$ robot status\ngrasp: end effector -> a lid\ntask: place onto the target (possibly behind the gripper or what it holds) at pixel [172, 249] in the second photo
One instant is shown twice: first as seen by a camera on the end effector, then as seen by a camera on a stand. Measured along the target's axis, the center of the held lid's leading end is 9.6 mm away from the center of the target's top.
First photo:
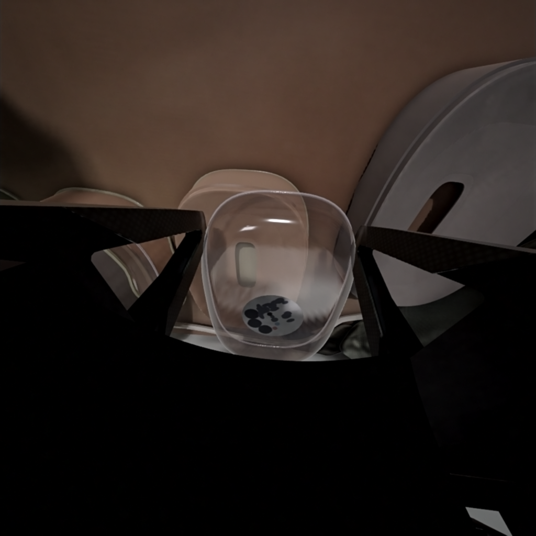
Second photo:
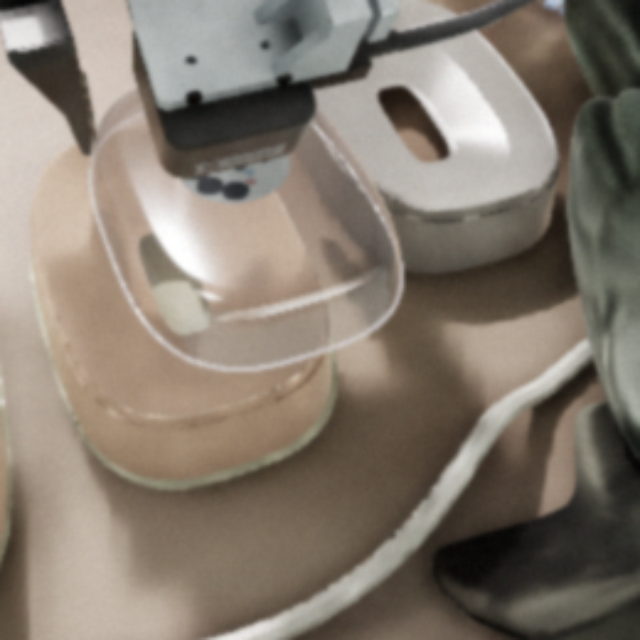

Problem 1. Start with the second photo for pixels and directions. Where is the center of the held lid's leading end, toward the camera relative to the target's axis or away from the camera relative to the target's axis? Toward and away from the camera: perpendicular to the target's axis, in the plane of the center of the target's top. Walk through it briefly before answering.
The second photo: leading end at [236, 212], target at [172, 249]
The first photo: leading end at [273, 293], target at [242, 281]
Let g be the gap along the axis, d the offset away from the second photo's camera, and s the offset to the right in the second photo
s ≈ 23.3 mm
In the second photo it looks 11.0 mm out along the axis: 0.65 g + 0.76 d - 0.04 s = 11.0
In the first photo it looks 2.9 mm out along the axis: 0.71 g - 0.7 d + 0.06 s = 2.9
Solving: g = 9.5 mm, d = 7.5 mm
=> Away
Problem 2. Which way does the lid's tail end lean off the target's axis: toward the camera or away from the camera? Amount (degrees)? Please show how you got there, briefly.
Leading end at [236, 212]
20 mm back along its center line: [234, 170]
If it were straight, that would be at [236, 173]
The difference has a component of 3.1 px away from the camera
At about 2.09 px/mm, that's 3.1 / 2.09 = 1.5 mm
Its tail end leans asin(1.5 / 20) = 4° that way, so its leading end points toward the camera
=> Away, 4 deg
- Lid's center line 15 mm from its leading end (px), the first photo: [272, 308]
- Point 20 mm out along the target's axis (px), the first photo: [237, 301]
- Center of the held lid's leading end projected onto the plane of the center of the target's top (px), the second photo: [236, 230]
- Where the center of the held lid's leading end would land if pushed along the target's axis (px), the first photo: [274, 283]
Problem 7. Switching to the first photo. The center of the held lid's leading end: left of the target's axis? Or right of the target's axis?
Right
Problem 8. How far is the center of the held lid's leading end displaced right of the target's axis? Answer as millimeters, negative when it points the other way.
+24.3
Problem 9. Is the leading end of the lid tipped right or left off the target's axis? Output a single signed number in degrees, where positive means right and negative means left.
+1
